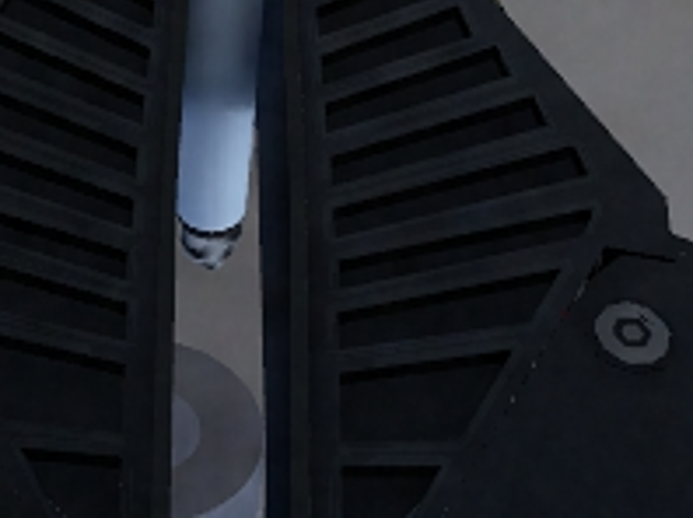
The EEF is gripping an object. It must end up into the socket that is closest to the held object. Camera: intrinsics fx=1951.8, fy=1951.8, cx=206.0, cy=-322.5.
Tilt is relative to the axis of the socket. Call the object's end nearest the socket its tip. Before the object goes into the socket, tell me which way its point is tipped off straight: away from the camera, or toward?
Away

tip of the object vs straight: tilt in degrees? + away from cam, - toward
+6°

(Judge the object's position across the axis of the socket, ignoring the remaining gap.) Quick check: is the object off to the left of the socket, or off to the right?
It's off to the right.

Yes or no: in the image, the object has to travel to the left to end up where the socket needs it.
Yes
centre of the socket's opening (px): [149, 426]
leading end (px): [206, 255]
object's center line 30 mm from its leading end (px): [224, 24]
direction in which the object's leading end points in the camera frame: [-0.05, 0.83, 0.55]
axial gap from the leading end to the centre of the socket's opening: 23.0 mm
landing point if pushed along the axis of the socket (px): [189, 428]
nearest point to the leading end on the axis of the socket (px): [164, 253]
